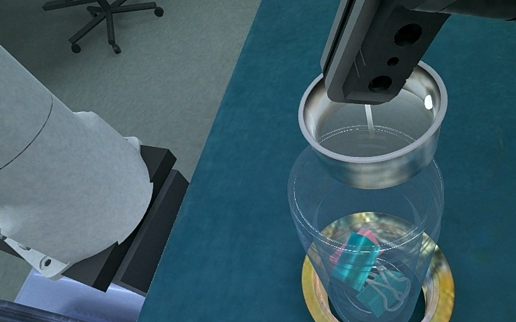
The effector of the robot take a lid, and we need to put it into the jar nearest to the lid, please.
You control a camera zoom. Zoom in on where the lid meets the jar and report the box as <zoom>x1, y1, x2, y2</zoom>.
<zoom>240, 0, 500, 260</zoom>
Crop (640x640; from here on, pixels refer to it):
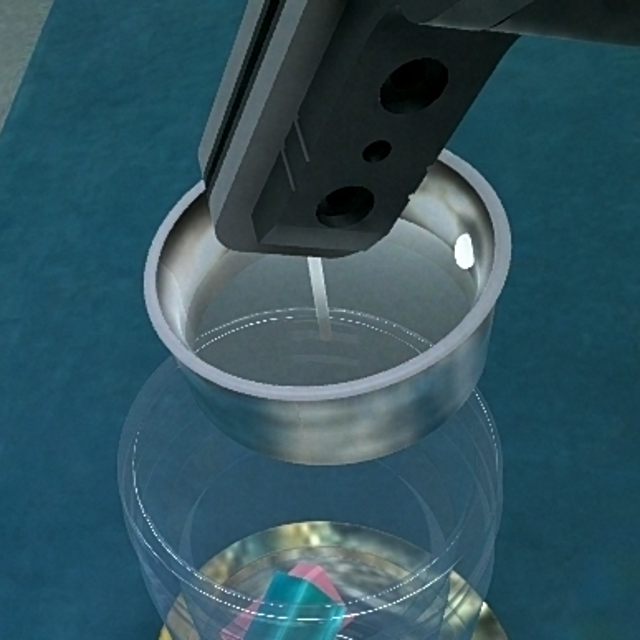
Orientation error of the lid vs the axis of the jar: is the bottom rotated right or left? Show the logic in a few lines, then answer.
Bottom at (326, 338)
10 mm back along its center line: (320, 301)
If it were straight, that would be at (325, 300)
The difference has a component of 4.4 px left
At about 6.77 px/mm, that's 4.4 / 6.77 = 0.6 mm
Its top leans asin(0.6 / 10) = 3° that way, so its bottom points right
Answer: right
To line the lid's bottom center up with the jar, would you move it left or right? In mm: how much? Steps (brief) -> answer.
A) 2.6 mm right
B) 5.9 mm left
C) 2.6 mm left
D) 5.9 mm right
Bottom at (326, 338), jar at (296, 446)
Gap along the axis ≈ 10.0 mm
Pushed straight in, it lands at (327, 373)
Its miss has a component of 36.3 px right
Scale that way ≈ 6.14 px/mm
Offset = 36.3 / 6.14 = 5.9 mm
Answer: B
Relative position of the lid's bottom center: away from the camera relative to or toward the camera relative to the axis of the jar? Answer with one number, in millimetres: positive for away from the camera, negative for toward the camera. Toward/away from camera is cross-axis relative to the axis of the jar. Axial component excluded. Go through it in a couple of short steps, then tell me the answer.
Bottom at (326, 338), jar at (296, 446)
Gap along the axis ≈ 10.0 mm
Pushed straight in, it lands at (327, 373)
Its miss has a component of 70.9 px away from the camera
Scale that way ≈ 4.93 px/mm
Offset = 70.9 / 4.93 = 14.4 mm
Answer: 14.4
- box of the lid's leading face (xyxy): [184, 230, 488, 464]
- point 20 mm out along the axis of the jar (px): (289, 378)
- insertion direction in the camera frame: [0.28, 0.55, 0.79]
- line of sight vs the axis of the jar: 30°
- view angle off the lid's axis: 36°
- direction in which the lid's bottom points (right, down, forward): [0.35, 0.54, 0.77]
